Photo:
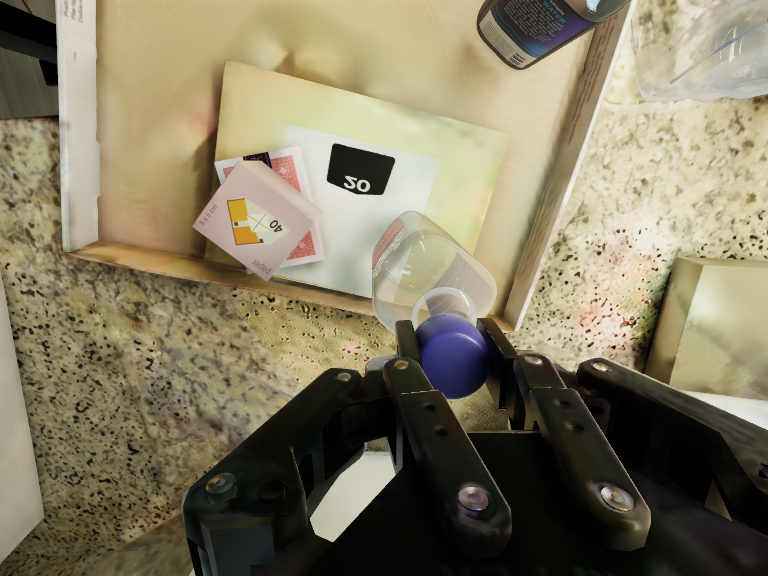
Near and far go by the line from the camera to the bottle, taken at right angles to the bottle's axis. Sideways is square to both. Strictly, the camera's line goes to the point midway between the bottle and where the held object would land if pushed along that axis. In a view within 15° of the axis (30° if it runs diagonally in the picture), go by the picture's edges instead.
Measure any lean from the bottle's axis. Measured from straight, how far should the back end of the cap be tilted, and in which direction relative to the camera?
2°, away from the camera

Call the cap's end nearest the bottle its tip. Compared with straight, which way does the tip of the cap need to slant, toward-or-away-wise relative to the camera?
Toward the camera

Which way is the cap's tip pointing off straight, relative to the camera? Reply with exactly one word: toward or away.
away

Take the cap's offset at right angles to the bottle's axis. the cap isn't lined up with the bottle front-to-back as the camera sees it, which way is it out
forward, toward the camera

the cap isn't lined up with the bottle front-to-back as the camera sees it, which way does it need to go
back, away from the camera

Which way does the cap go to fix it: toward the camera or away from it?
Away from the camera, 2.3 mm.

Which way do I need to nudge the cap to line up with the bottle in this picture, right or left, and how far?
Right, 4.3 mm

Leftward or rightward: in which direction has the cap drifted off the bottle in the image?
Leftward

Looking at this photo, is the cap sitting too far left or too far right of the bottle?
It's sitting too far left.
